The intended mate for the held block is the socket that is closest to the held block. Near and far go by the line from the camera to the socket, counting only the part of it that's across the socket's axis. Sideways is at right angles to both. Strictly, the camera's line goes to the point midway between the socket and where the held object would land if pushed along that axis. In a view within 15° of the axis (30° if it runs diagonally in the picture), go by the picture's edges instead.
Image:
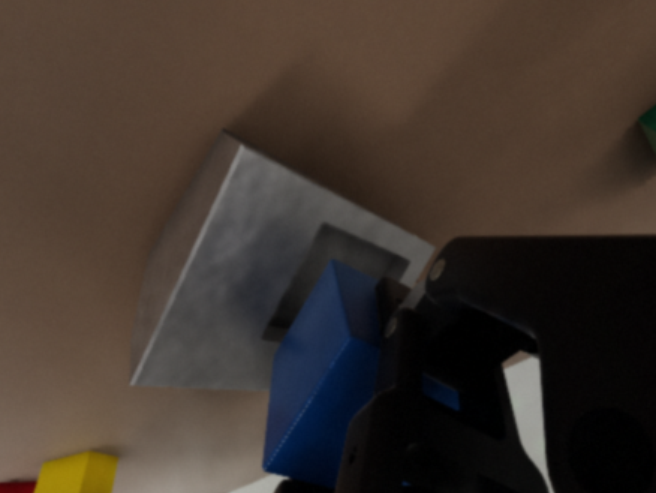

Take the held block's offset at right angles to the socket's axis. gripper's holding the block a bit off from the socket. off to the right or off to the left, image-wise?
to the left

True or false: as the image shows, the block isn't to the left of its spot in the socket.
False

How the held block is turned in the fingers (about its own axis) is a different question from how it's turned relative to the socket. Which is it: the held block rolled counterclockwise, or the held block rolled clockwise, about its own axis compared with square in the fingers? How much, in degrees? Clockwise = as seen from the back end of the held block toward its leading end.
1 deg clockwise

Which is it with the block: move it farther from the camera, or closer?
Move it closer to the camera, 6 mm.

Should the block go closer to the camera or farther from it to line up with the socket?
Closer

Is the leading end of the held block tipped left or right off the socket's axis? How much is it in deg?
14 deg right

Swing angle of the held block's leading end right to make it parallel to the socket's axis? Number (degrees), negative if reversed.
-14

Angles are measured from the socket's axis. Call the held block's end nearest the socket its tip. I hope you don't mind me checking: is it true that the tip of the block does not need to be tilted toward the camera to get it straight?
No

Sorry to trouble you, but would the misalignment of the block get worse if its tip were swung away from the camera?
Yes

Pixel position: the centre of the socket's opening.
(342, 296)

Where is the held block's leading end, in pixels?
(354, 330)

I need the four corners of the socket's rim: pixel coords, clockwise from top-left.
(322, 220), (411, 260), (356, 353), (259, 339)

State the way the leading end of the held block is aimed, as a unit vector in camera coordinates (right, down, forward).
[-0.14, -0.37, 0.92]

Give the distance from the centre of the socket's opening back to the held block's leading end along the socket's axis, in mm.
13

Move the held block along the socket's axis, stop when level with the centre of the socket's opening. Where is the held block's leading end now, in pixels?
(339, 313)

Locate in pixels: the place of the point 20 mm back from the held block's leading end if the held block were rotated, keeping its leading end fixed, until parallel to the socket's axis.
(381, 362)
